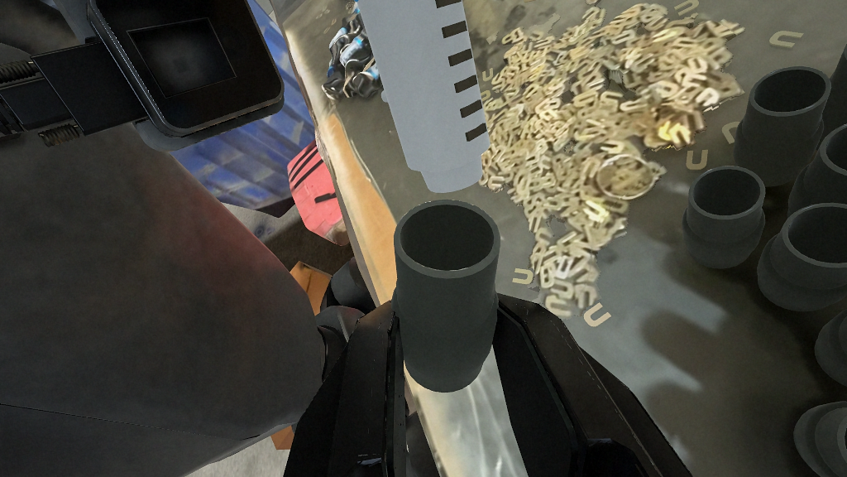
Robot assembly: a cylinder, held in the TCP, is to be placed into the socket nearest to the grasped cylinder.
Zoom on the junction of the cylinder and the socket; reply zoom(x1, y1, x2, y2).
zoom(290, 0, 650, 360)
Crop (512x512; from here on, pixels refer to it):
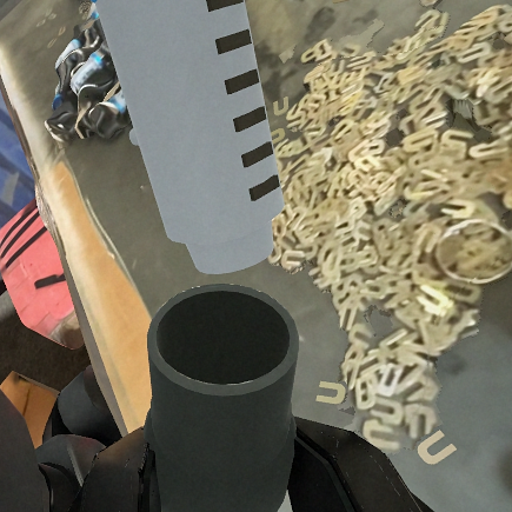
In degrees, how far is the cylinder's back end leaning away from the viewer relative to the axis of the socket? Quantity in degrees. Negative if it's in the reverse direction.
15.7
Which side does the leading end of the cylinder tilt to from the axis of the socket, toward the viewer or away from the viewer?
Toward
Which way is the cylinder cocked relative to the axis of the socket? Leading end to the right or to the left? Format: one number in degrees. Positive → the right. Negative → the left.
14.8
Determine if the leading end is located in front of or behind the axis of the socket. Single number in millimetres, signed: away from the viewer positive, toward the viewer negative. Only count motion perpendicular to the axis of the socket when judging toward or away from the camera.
2.4
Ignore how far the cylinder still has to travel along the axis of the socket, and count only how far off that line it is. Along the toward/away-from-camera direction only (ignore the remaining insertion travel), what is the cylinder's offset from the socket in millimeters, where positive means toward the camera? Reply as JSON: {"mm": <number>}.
{"mm": -2.4}
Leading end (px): (234, 256)
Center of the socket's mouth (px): (222, 331)
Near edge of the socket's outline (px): (221, 383)
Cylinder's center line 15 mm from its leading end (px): (203, 134)
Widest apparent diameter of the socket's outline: 135 px
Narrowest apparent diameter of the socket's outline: 95 px
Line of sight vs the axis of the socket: 45.4 degrees
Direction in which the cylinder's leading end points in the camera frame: [0.27, 0.84, 0.46]
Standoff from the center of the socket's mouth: 10.9 mm
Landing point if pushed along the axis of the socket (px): (232, 319)
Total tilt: 21.4 degrees
